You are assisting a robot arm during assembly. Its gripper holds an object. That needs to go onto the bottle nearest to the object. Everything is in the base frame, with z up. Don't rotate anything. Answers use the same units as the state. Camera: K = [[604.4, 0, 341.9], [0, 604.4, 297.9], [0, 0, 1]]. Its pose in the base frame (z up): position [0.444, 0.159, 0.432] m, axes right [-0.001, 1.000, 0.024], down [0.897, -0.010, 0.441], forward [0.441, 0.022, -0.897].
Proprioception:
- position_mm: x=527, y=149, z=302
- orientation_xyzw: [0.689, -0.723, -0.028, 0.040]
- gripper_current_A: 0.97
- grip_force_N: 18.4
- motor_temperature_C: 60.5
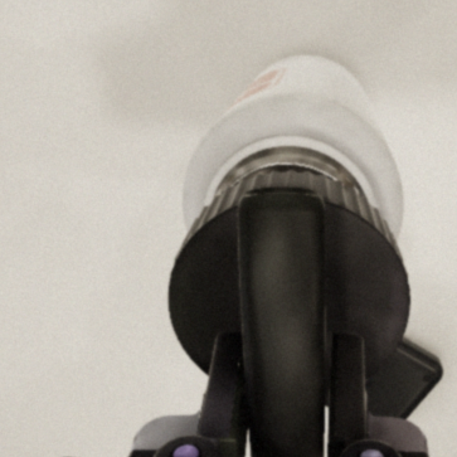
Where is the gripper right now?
x=527, y=149, z=302

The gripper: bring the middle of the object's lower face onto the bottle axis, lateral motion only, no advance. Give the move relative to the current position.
x=-1, y=-3, z=0
